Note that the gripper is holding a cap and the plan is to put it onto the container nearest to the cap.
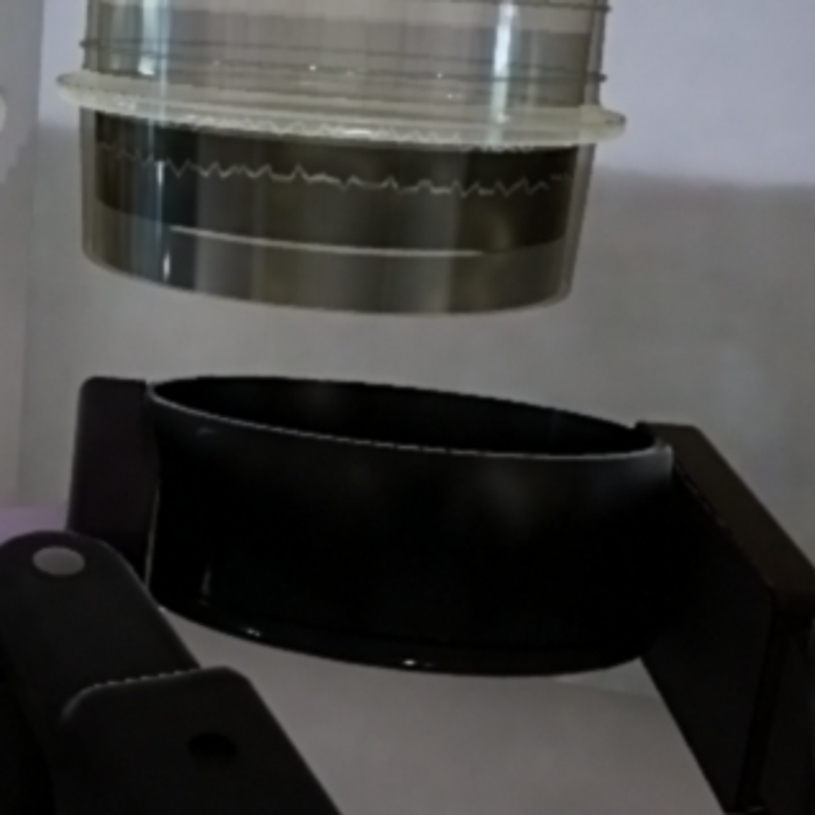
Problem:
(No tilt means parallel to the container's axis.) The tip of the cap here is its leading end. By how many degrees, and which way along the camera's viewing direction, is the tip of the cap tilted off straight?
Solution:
8° away from the camera
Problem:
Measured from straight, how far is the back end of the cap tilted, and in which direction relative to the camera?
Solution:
8°, toward the camera
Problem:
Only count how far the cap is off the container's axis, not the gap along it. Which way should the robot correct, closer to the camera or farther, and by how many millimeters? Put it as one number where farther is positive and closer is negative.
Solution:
-6.1 mm
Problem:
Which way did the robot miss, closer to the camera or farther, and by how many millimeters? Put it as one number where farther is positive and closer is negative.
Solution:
+6.1 mm
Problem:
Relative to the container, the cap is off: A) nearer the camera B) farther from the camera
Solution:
B
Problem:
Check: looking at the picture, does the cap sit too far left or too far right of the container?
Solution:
Too far right
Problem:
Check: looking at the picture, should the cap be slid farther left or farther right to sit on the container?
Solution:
Farther left
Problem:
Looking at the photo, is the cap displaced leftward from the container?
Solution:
No
